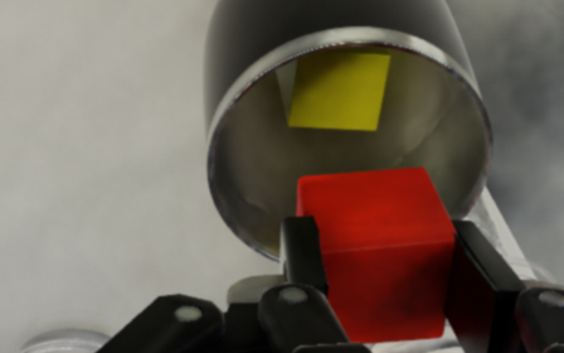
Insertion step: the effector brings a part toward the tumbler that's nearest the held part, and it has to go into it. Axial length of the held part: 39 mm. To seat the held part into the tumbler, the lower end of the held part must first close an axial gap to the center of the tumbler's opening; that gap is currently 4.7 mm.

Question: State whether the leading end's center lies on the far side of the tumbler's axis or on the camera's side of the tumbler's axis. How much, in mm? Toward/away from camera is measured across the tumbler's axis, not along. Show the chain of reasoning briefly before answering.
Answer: Leading end at (357,213), tumbler at (349,170)
Gap along the axis ≈ 4.7 mm
Pushed straight in, it lands at (354,203)
Its miss has a component of 32.9 px away from the camera
Scale that way ≈ 2.83 px/mm
Offset = 32.9 / 2.83 = 11.6 mm
=> Far side, 11.6 mm

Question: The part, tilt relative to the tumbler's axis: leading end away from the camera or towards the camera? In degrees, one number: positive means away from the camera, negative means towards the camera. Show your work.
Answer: Leading end at (357,213)
30 mm back along its center line: (372,284)
If it were straight, that would be at (372,289)
The difference has a component of 4.8 px towards the camera
At about 2.91 px/mm, that's 4.8 / 2.91 = 1.6 mm
Its tail end leans asin(1.6 / 30) = 3° that way, so its leading end points away from the camera
=> 3
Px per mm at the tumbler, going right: 3.6
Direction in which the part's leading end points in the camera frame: [-0.01, -0.53, 0.85]
